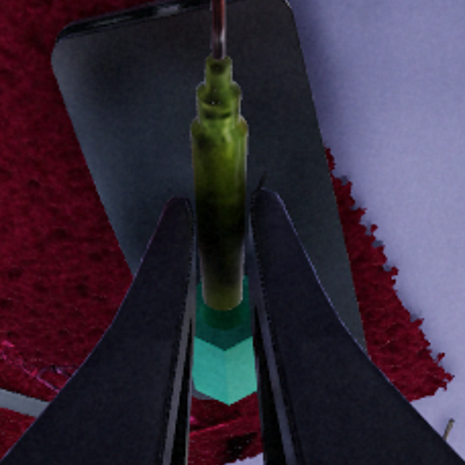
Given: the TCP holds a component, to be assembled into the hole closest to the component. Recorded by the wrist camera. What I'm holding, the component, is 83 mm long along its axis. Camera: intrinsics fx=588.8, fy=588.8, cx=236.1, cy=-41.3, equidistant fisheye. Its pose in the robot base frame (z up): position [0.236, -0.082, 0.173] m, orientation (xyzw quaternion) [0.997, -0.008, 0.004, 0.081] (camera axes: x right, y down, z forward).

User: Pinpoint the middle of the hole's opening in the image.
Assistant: [223, 310]

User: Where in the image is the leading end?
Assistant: [222, 296]

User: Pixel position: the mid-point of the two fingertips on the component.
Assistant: [221, 214]

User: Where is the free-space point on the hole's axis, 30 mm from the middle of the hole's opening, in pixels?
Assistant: [219, 241]

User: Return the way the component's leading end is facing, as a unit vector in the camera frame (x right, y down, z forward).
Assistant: [0.00, 0.91, 0.41]

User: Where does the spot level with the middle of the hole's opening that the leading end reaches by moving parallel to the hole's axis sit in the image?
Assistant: [224, 319]

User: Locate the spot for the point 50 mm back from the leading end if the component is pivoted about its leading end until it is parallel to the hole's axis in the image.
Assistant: [213, 137]

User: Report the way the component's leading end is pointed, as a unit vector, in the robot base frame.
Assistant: [-0.02, -0.97, -0.25]

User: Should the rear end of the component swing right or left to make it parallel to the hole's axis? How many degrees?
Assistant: left, 1.2°

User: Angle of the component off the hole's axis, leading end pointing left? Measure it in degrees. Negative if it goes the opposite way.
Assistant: 1.2

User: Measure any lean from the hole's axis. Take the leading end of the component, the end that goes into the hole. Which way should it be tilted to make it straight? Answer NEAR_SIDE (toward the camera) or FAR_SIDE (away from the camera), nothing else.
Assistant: FAR_SIDE

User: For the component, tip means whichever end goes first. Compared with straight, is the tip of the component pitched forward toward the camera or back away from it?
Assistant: The tip is pitched forward toward the camera.

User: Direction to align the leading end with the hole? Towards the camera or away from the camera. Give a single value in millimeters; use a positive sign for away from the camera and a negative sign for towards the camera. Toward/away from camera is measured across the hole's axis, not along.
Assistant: 2.3

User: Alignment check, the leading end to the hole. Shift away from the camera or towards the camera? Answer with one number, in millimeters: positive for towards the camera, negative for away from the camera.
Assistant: -2.3

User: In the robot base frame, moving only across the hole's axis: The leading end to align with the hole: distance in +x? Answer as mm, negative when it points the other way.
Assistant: -0.1

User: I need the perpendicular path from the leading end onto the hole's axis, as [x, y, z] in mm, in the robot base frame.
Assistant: [-0.1, 0.8, -2.1]

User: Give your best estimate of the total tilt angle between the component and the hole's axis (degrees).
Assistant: 6.2°
